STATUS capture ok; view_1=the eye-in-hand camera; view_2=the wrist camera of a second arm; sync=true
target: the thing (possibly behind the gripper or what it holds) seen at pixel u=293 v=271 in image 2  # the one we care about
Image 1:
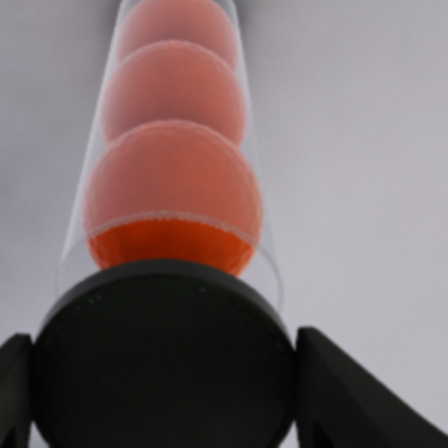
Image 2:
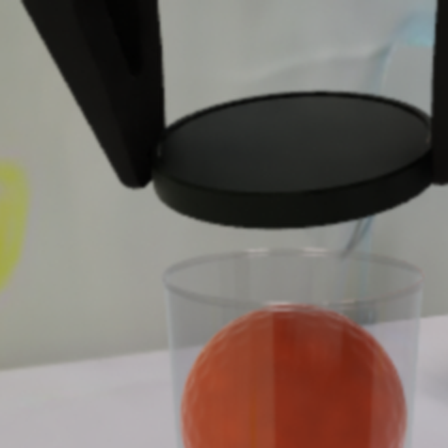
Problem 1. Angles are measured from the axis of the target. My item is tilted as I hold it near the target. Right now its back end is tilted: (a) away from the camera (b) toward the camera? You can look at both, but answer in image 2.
b
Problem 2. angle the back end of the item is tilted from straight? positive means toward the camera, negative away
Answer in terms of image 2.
+14.7°
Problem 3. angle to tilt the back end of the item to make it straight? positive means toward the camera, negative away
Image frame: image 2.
-14.7°
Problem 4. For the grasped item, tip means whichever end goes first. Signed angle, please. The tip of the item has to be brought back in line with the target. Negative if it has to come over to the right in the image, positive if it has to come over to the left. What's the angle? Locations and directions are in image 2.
3.9°
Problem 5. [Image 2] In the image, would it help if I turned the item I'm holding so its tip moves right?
No
